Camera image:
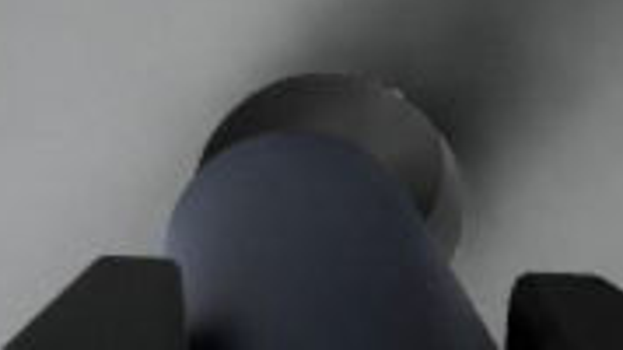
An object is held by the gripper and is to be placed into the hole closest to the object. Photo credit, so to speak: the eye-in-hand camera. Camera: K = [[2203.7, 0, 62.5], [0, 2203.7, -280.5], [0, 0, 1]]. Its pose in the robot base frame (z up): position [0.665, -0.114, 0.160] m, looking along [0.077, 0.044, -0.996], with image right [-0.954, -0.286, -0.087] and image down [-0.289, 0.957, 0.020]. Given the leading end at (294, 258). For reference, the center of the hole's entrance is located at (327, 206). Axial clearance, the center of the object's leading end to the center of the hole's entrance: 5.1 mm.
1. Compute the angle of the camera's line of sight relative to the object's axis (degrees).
14 deg
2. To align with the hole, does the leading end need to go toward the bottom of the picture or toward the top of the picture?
up
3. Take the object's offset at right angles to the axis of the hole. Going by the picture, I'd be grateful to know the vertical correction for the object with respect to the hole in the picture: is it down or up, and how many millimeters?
Up, 2.0 mm
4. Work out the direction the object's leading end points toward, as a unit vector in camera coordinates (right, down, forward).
[0.02, 0.00, 1.00]
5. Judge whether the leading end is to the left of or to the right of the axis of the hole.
left
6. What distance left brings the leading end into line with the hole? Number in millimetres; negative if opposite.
-2.2
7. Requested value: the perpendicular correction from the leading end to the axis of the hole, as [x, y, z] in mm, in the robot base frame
[-1.5, -2.5, 0.0]
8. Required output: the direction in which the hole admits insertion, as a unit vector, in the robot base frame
[0.00, 0.00, -1.00]
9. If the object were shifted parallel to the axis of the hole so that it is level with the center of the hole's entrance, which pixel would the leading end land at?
(293, 237)
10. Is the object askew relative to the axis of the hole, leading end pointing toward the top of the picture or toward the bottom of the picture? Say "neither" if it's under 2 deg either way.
neither
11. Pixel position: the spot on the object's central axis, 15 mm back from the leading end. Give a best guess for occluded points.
(316, 326)
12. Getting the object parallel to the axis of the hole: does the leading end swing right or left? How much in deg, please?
right, 4 deg
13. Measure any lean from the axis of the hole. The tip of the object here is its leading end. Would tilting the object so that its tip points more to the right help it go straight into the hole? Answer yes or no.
yes
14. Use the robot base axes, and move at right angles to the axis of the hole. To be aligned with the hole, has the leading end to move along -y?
yes
